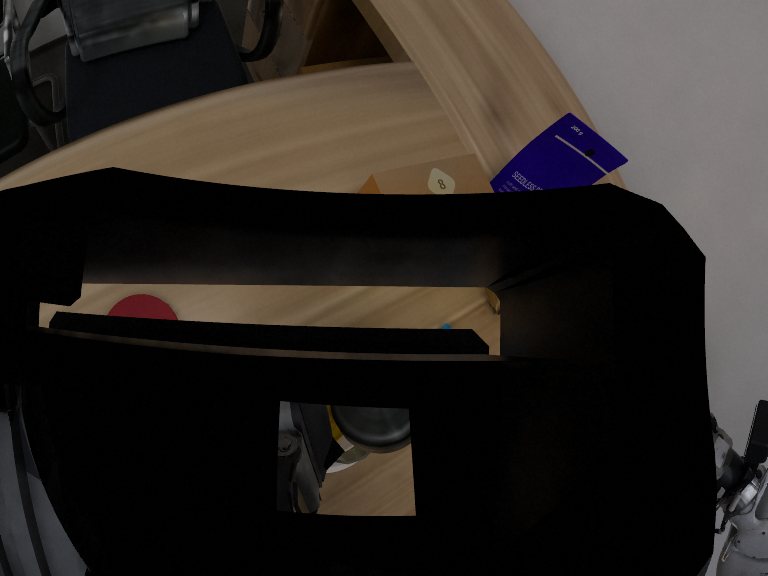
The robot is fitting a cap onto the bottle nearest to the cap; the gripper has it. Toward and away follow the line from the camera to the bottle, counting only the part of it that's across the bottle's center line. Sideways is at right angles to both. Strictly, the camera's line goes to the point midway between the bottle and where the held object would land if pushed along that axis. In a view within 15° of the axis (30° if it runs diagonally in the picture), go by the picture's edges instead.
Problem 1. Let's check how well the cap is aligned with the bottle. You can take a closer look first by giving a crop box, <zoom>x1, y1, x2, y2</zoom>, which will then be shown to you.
<zoom>270, 280, 470, 480</zoom>
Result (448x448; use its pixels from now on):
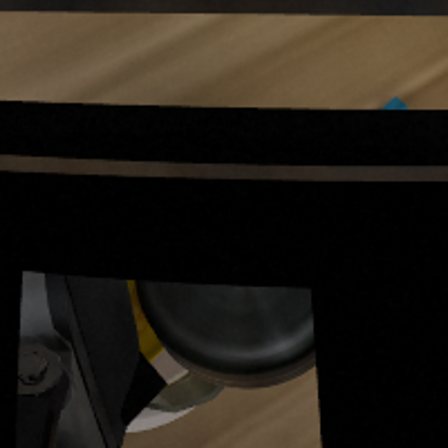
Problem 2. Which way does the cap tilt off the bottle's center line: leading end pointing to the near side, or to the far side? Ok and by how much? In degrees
Far side, 32°
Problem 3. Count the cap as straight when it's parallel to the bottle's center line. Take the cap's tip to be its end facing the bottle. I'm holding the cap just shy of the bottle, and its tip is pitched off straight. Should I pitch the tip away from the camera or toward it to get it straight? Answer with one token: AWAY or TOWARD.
TOWARD
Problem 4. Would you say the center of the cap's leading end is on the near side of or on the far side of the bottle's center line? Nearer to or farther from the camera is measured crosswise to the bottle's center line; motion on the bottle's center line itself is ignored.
Far side
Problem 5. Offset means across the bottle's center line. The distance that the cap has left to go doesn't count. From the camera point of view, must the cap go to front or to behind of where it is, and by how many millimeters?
To front, 5.7 mm
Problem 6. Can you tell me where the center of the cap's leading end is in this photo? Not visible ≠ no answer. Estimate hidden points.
[249, 289]
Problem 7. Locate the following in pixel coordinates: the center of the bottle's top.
[172, 334]
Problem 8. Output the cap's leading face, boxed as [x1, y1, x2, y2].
[146, 195, 352, 389]
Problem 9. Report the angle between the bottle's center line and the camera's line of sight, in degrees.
19°
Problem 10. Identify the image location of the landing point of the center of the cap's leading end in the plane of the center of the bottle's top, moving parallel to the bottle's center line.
[220, 281]
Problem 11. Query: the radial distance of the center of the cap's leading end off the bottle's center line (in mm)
15.7 mm
